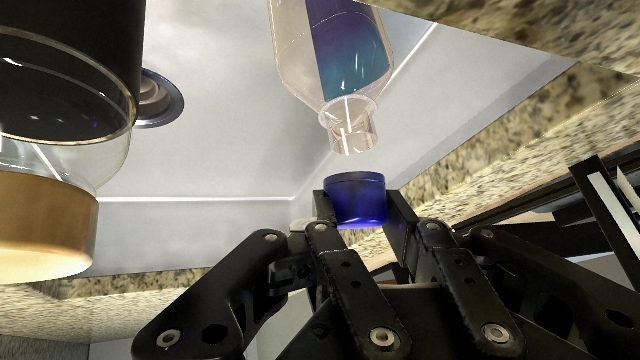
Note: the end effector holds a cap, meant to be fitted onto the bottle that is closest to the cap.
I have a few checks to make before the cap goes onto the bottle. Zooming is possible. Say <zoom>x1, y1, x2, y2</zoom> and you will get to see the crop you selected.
<zoom>270, 110, 420, 260</zoom>
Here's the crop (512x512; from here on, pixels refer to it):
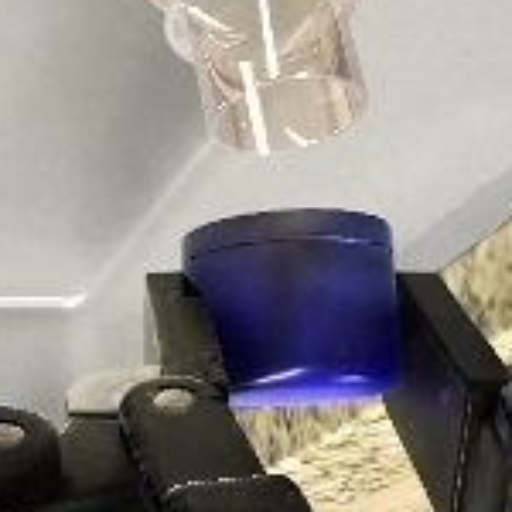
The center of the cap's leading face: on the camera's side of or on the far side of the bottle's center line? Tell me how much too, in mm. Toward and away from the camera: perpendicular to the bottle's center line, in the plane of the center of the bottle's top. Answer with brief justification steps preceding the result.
Leading end at (285, 235), bottle at (288, 116)
Gap along the axis ≈ 20.5 mm
Pushed straight on, it lands at (258, 114)
Its miss has a component of 8.1 px towards the camera
Scale that way ≈ 3.09 px/mm
Offset = 8.1 / 3.09 = 2.6 mm
Answer: Camera's side, 2.6 mm
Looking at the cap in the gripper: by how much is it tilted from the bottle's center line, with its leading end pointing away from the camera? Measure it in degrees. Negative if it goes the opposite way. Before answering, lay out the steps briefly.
If it were straight, the cap would be seen about 68° from end-on
It's seen about 76° from end-on
Its back end leans 76 - 68 = 8° away from the camera, so its leading end points towards the camera
Answer: -8
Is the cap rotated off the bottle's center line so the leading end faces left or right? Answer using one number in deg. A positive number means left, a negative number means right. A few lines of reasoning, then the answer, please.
Leading end at (285, 235)
20 mm back along its center line: (294, 372)
If it were straight, that would be at (313, 366)
The difference has a component of 20.0 px left
At about 7.15 px/mm, that's 20.0 / 7.15 = 2.8 mm
Its back end leans asin(2.8 / 20) = 8° that way, so its leading end points right
Answer: -8
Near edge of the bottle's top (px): (280, 75)
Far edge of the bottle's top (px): (295, 151)
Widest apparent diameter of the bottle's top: 163 px
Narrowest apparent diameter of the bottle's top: 77 px
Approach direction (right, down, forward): [-0.16, -0.91, 0.39]
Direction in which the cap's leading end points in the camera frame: [-0.04, -0.97, 0.24]
